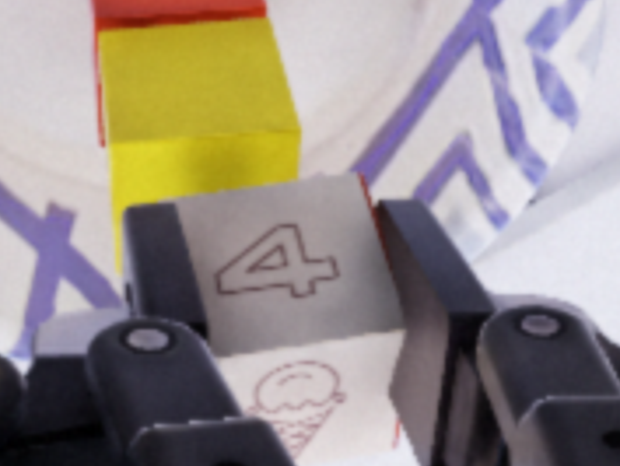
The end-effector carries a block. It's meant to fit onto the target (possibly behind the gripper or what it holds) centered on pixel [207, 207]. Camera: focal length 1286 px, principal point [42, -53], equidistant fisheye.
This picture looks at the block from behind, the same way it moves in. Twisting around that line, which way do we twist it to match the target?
Clockwise.
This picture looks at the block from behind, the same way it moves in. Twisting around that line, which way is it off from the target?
Counterclockwise.
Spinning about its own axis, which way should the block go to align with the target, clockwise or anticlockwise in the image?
It should go clockwise.
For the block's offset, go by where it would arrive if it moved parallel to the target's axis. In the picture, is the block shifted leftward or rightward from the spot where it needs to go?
It's shifted rightward.
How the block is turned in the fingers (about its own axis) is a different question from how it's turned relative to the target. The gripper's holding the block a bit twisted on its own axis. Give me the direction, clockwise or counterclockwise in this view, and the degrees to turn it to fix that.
Clockwise, 7.7°
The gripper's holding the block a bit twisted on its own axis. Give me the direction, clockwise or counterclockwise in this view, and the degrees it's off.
Counterclockwise, 7.7°
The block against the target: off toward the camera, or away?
toward the camera
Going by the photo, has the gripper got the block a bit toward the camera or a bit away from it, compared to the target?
A bit toward the camera, 3.7 mm.
